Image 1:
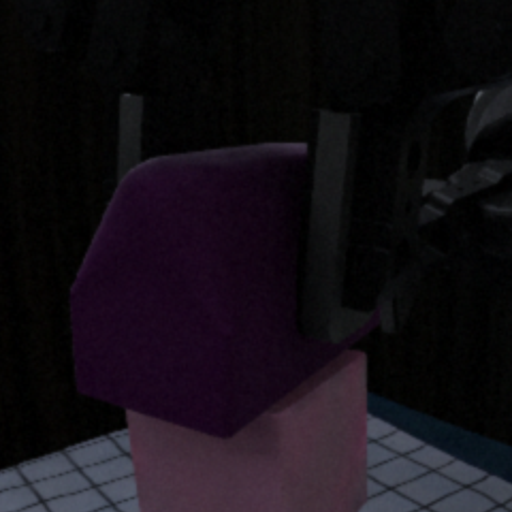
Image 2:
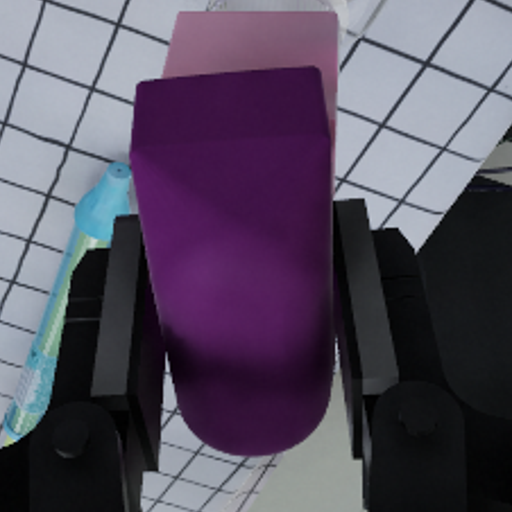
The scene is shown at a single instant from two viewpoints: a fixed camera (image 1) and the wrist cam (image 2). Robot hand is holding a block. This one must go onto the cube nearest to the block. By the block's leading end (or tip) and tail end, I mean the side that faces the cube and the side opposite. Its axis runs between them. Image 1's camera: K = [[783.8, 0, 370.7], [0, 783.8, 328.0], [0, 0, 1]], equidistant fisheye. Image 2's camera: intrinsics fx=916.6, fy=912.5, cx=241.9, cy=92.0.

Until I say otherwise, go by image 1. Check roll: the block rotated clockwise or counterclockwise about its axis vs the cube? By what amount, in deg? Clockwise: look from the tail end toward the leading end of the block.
Counterclockwise, 2°
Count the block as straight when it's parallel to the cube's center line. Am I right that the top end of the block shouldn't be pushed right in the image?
Yes
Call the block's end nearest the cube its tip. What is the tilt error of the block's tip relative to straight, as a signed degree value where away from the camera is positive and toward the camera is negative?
+4°
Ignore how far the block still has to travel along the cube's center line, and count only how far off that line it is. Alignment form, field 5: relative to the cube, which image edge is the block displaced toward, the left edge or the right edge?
Left edge
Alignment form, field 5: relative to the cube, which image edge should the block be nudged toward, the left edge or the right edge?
Right edge
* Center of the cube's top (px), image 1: (248, 365)
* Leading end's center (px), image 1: (244, 353)
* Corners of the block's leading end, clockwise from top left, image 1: (70, 391), (255, 296), (381, 323), (228, 443)
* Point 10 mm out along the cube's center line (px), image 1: (246, 313)
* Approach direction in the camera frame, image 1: [0.00, 0.96, 0.29]
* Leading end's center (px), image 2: (241, 198)
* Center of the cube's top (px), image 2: (245, 189)
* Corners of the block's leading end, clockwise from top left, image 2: (133, 77), (321, 63), (327, 294), (178, 304)
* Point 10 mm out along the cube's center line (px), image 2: (241, 229)
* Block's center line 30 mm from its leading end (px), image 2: (245, 334)
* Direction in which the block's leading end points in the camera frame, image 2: [-0.02, -0.65, 0.76]
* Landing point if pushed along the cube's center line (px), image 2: (242, 189)
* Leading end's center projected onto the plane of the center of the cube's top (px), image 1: (245, 364)
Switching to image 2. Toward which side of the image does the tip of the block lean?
Left
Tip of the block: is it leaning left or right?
Left.
